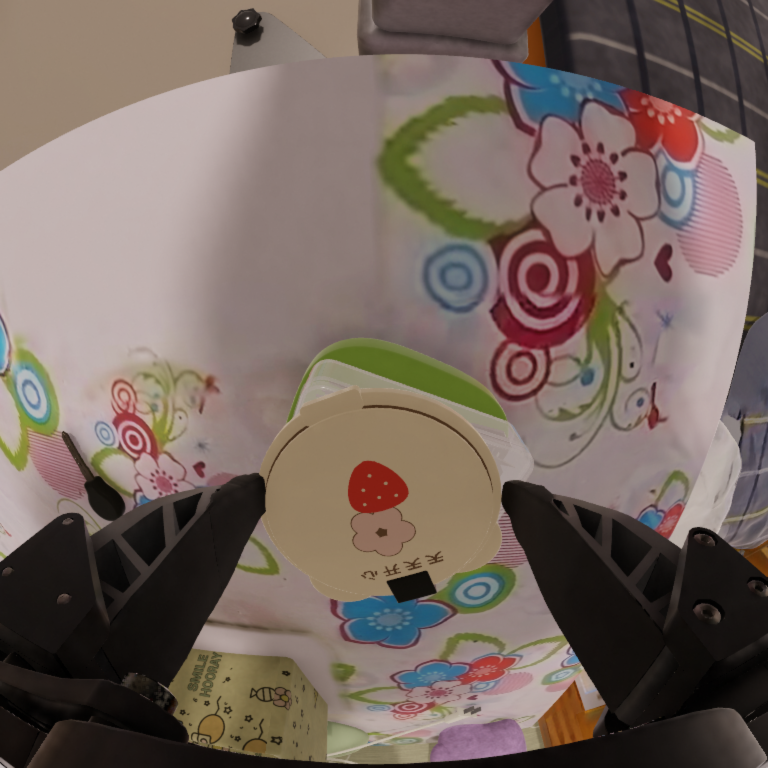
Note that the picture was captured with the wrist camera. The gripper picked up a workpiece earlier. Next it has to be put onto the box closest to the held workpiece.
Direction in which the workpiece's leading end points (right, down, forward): [-0.01, -0.29, 0.96]
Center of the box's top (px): (402, 487)
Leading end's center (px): (383, 510)
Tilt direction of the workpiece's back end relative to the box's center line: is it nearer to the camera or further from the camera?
Nearer
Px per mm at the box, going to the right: 2.8
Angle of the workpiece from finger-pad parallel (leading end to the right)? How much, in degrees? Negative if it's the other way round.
0
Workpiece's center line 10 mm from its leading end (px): (383, 528)
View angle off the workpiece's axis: 36°
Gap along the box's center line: 12.3 mm
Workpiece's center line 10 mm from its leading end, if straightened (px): (383, 531)
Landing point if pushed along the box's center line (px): (382, 487)
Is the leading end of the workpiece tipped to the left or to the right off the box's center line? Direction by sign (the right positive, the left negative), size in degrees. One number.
0
